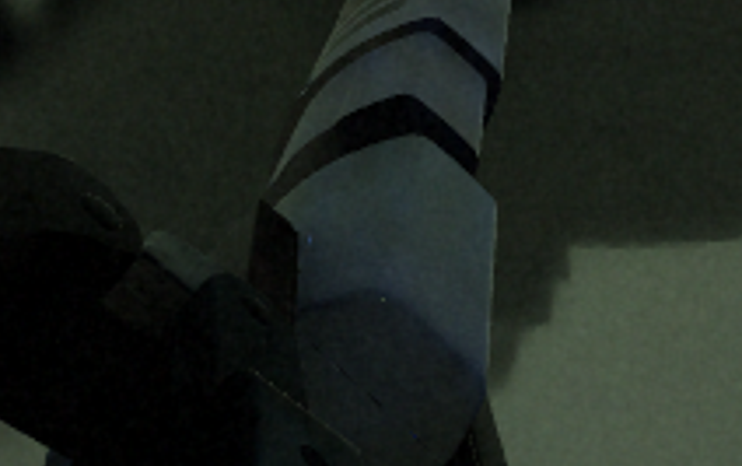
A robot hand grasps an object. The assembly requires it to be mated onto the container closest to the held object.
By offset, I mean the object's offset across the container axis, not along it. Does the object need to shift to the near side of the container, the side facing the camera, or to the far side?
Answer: near
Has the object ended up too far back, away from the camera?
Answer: Yes
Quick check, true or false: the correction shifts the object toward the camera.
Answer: True
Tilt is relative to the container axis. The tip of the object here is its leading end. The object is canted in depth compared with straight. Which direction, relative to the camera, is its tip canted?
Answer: Away from the camera
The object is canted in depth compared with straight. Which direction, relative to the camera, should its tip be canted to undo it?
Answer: Toward the camera
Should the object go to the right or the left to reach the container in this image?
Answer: The left
